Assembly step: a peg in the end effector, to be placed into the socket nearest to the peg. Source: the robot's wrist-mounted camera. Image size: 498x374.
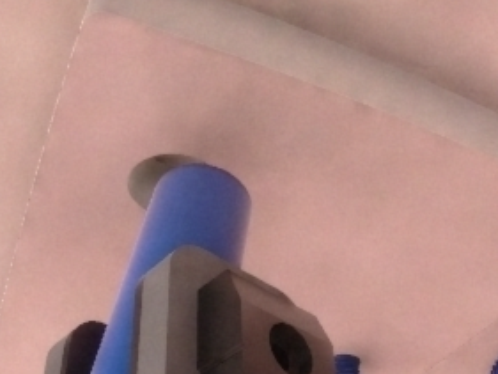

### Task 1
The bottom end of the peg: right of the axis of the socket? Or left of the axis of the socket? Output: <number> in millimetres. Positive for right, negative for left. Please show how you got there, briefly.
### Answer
Leading end at [202, 202], socket at [175, 188]
Gap along the axis ≈ 8.8 mm
Pushed straight in, it lands at [206, 163]
Its miss has a component of 27.6 px right
Scale that way ≈ 5.82 px/mm
Offset = 27.6 / 5.82 = 4.7 mm
Answer: 4.7

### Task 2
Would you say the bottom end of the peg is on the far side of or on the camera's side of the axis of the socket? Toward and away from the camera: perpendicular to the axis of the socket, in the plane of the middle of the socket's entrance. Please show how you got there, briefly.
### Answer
Leading end at [202, 202], socket at [175, 188]
Gap along the axis ≈ 8.8 mm
Pushed straight in, it lands at [206, 163]
Its miss has a component of 28.8 px towards the camera
Scale that way ≈ 3.93 px/mm
Offset = 28.8 / 3.93 = 7.3 mm
Answer: Camera's side

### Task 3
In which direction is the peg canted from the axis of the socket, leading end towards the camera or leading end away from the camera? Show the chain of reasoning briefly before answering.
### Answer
Leading end at [202, 202]
10 mm back along its center line: [192, 243]
If it were straight, that would be at [198, 252]
The difference has a component of 6.9 px towards the camera
At about 3.99 px/mm, that's 6.9 / 3.99 = 1.7 mm
Its back end leans asin(1.7 / 10) = 10° that way, so its leading end points away from the camera
Answer: Away

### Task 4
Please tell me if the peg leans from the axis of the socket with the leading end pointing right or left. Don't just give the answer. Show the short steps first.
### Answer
Leading end at [202, 202]
10 mm back along its center line: [192, 243]
If it were straight, that would be at [198, 252]
The difference has a component of 7.5 px left
At about 6.64 px/mm, that's 7.5 / 6.64 = 1.1 mm
Its back end leans asin(1.1 / 10) = 6° that way, so its leading end points right
Answer: Right

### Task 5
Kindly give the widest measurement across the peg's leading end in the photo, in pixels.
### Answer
100

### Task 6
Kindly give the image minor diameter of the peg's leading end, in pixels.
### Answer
76

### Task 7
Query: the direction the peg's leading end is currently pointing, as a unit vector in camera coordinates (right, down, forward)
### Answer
[0.16, -0.68, 0.72]
